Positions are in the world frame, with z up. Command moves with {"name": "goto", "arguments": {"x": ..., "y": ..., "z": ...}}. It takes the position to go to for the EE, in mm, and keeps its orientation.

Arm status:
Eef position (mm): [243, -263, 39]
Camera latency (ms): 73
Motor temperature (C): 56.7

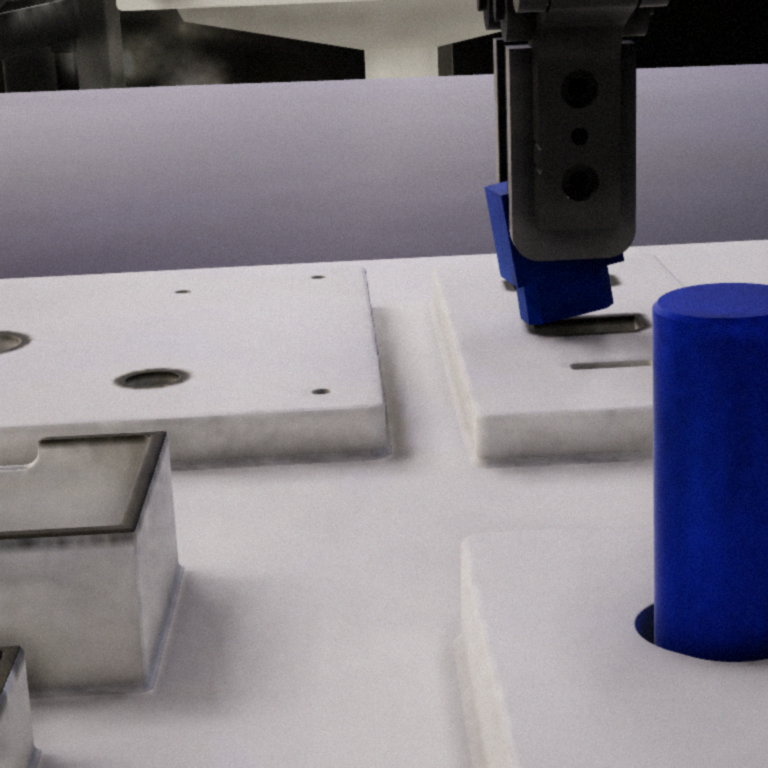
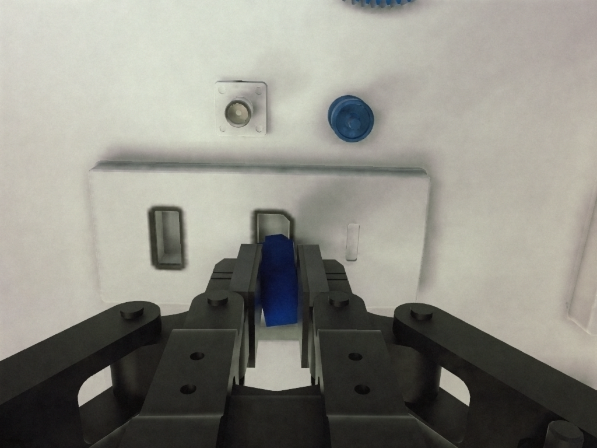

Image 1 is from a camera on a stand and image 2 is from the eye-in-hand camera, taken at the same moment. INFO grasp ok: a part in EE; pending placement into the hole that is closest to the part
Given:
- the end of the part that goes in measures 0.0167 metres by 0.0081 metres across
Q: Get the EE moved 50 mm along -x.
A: {"name": "goto", "arguments": {"x": 193, "y": -263, "z": 39}}
